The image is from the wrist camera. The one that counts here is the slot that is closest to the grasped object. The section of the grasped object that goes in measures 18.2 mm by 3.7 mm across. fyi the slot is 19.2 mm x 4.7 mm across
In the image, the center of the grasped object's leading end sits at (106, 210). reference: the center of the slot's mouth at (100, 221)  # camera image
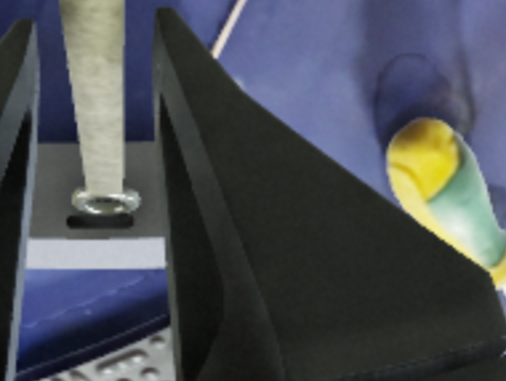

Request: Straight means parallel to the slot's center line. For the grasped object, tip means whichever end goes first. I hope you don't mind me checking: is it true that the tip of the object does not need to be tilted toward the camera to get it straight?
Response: No

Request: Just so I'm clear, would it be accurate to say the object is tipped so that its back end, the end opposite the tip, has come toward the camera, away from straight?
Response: Yes

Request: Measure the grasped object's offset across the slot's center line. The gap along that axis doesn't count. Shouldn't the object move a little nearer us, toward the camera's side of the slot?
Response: Yes

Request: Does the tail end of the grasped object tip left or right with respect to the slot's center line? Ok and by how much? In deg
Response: 0.8° left
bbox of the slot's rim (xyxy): [66, 214, 134, 228]
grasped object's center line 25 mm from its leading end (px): (104, 178)
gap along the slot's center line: 2 mm
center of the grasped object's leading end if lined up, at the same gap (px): (100, 217)
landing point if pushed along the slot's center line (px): (106, 214)
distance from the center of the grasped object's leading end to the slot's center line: 3 mm
